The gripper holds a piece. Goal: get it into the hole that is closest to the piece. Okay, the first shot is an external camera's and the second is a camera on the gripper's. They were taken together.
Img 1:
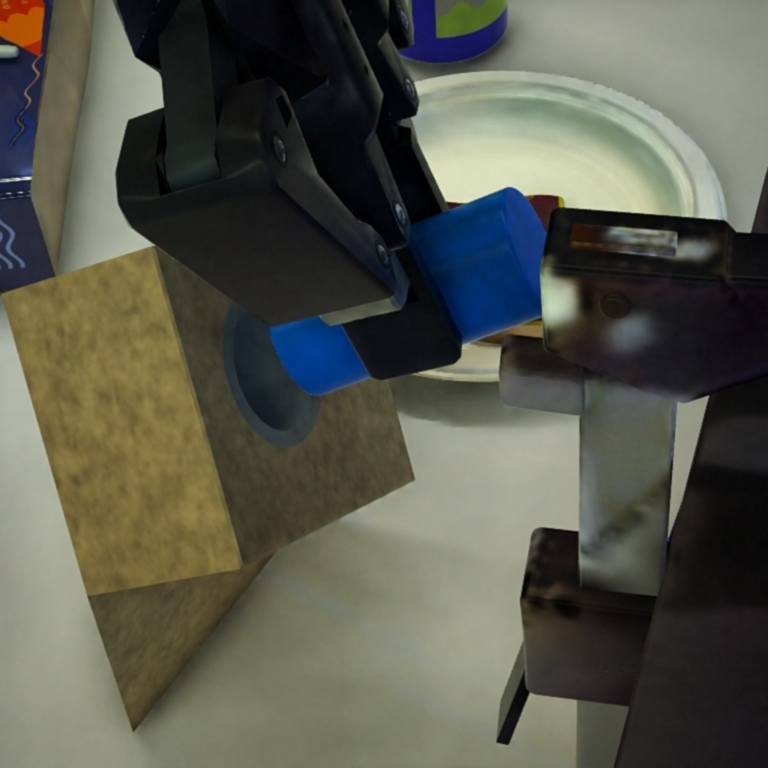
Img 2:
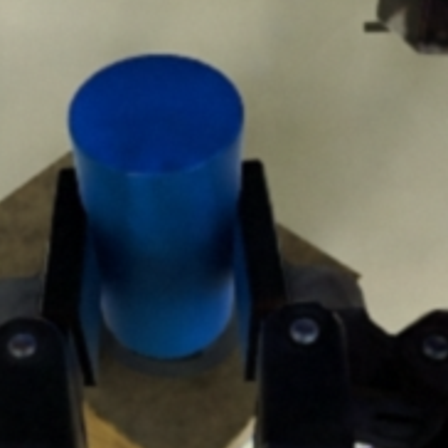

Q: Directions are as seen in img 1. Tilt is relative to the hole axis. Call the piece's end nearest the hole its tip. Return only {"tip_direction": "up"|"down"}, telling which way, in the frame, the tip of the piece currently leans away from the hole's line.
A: {"tip_direction": "down"}

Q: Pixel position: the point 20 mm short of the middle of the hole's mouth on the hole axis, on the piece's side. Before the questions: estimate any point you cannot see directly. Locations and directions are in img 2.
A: (178, 258)

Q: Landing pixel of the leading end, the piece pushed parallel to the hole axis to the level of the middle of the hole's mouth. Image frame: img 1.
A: (262, 346)

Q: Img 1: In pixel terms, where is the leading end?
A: (298, 337)

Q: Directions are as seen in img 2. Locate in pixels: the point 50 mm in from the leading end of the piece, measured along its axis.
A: (156, 150)

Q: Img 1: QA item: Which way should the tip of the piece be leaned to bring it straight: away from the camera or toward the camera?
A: The tip should be leaned 7° away from the camera.

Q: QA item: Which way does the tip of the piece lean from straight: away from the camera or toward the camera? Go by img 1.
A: The tip leans 7° toward the camera.

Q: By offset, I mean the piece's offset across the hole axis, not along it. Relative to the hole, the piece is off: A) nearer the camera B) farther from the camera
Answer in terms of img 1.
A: A

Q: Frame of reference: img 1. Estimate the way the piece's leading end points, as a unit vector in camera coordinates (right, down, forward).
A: [-0.87, 0.31, 0.39]

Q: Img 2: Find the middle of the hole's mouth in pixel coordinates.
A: (167, 304)

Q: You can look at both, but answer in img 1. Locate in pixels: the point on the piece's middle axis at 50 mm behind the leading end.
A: (492, 264)

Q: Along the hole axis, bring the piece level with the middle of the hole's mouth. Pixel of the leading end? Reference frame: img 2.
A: (161, 324)

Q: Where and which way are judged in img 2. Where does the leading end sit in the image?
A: (167, 302)

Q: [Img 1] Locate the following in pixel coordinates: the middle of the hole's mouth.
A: (273, 365)

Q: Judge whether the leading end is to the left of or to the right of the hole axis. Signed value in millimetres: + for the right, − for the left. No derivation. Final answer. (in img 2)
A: -0.1

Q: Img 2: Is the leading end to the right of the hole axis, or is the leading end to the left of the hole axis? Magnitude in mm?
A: Left, 0.1 mm

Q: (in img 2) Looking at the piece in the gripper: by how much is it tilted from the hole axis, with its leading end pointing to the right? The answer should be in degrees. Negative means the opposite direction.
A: 9
